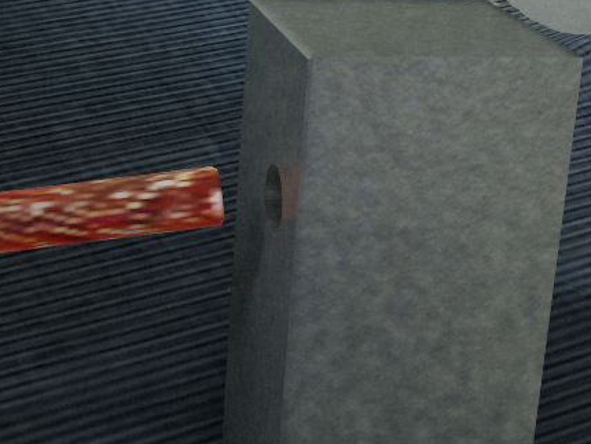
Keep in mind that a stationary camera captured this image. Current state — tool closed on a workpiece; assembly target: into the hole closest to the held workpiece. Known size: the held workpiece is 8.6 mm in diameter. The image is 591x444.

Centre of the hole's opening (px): (273, 199)
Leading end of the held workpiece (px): (219, 195)
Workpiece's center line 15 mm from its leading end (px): (115, 208)
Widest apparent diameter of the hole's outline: 73 px
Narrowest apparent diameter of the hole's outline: 18 px
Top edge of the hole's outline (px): (272, 162)
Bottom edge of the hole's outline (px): (274, 236)
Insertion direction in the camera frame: [0.98, -0.01, 0.19]
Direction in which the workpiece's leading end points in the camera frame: [0.99, -0.12, 0.10]
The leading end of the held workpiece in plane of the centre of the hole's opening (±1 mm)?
No
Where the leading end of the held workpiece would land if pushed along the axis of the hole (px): (266, 194)
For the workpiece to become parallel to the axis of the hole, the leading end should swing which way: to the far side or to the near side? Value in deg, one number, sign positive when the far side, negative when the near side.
5
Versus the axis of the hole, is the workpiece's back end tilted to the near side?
No
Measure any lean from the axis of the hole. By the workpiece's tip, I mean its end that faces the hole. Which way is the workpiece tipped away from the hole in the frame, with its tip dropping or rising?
rising
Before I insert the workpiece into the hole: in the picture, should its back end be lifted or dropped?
Lifted
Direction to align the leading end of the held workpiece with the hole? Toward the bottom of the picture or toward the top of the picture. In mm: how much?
0.7 mm down
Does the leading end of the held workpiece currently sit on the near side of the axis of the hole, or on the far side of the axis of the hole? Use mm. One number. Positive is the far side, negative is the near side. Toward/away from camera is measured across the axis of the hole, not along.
4.4
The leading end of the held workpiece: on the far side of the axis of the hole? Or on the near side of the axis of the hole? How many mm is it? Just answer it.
4.4 mm to the far side
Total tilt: 8 degrees
